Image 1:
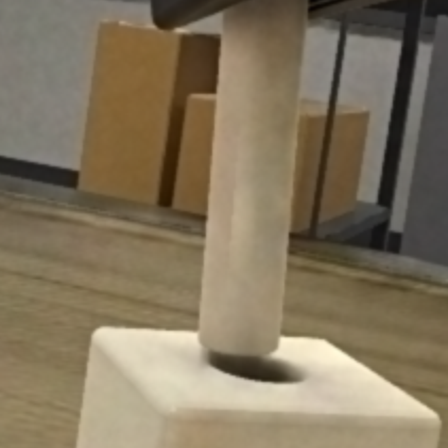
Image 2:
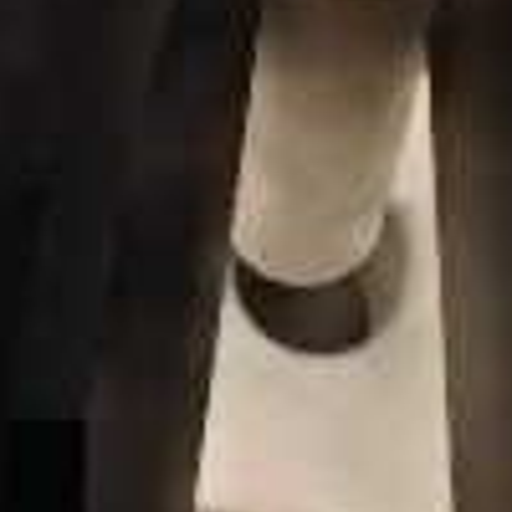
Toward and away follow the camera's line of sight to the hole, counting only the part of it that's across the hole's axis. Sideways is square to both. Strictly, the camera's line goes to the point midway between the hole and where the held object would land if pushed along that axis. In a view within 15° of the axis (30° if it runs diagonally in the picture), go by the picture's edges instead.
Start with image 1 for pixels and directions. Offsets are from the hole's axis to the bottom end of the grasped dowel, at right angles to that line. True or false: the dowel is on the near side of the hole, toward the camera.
False

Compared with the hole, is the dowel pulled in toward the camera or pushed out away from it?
Pushed out

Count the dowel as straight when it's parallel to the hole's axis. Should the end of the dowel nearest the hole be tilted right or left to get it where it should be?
left

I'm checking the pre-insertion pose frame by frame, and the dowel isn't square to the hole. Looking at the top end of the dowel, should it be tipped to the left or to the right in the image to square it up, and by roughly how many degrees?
To the right, about 3.7°

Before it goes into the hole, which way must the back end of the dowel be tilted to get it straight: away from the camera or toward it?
The back end must be tilted 2.1° away from the camera.

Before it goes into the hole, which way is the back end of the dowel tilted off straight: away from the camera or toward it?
The back end is tilted 2.1° toward the camera.

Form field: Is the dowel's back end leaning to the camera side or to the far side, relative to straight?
The back end leans 2.1° to the camera side.

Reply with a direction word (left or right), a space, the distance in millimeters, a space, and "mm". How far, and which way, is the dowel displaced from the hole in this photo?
left 3 mm

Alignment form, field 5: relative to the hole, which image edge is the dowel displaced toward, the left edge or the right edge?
Left edge

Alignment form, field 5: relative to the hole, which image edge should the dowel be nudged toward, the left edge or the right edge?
Right edge
